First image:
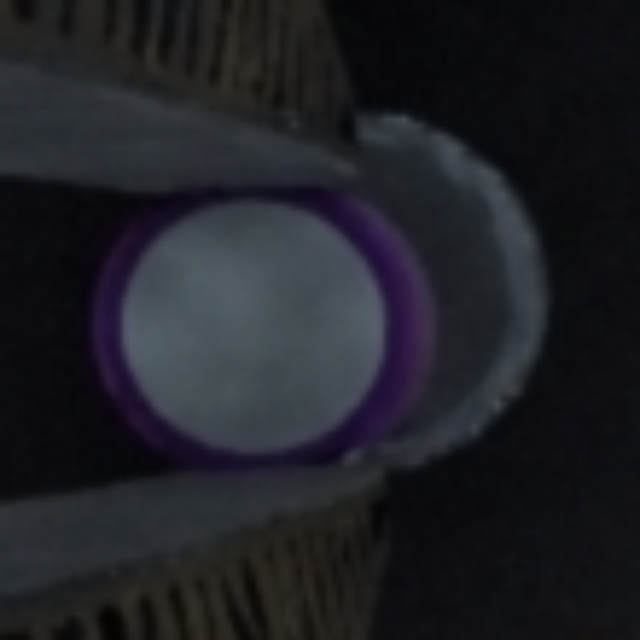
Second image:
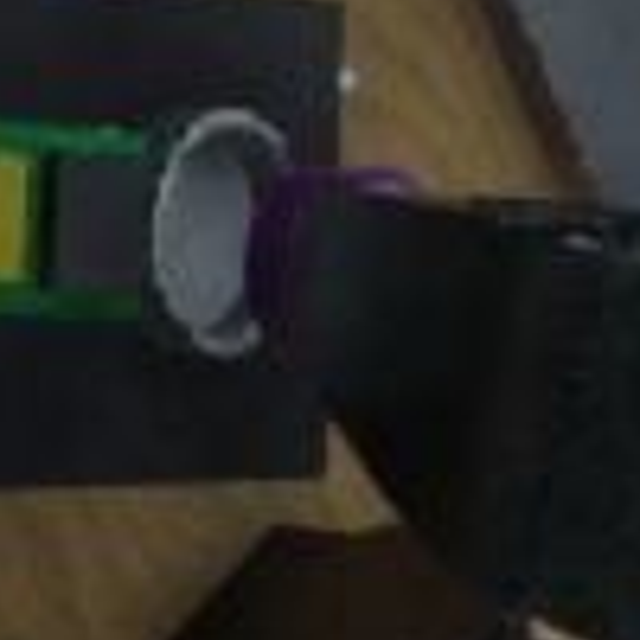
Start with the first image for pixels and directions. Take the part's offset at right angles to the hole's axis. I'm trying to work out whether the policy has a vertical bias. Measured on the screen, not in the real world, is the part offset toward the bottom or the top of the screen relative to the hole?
Bottom
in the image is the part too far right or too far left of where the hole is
too far left
